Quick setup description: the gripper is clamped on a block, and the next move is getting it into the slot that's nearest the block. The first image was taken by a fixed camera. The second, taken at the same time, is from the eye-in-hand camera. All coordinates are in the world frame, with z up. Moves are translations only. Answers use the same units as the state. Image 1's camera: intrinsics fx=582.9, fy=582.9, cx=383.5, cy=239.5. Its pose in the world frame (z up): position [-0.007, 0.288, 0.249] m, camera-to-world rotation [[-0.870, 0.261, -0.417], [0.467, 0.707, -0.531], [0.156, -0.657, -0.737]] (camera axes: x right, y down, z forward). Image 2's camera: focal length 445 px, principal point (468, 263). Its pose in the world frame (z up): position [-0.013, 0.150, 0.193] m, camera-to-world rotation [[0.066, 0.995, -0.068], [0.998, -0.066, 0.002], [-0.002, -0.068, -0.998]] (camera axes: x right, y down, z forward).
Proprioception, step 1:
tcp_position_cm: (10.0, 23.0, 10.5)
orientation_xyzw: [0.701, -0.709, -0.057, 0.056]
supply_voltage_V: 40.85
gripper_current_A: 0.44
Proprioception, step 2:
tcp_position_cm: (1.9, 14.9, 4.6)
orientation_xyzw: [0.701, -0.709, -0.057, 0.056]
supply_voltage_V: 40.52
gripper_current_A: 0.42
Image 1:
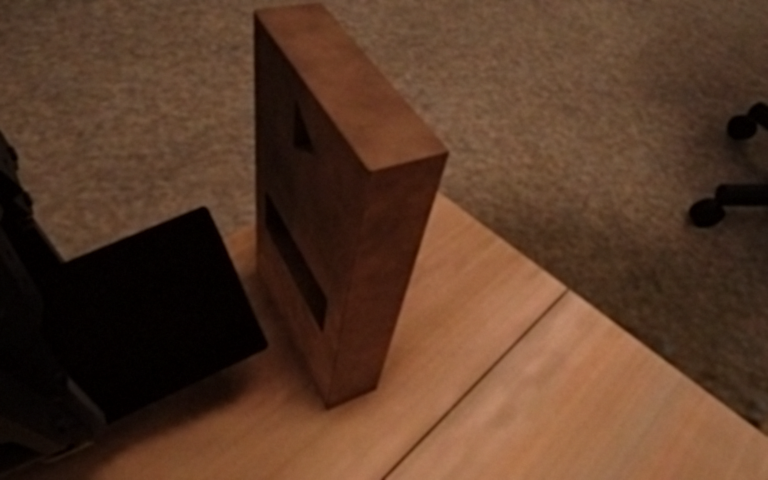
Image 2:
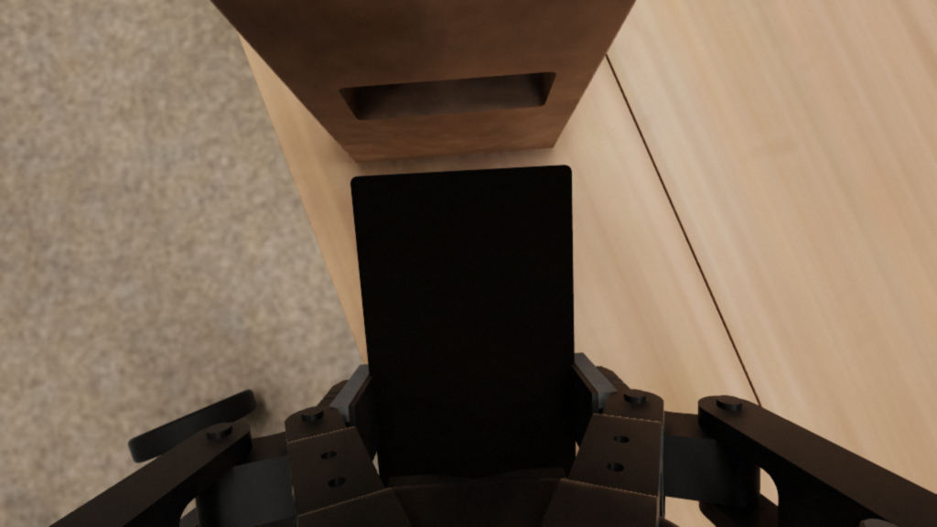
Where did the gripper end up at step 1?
(10.0, 23.0, 10.5)
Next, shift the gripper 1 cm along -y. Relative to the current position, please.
(0.0, -1.0, 0.0)
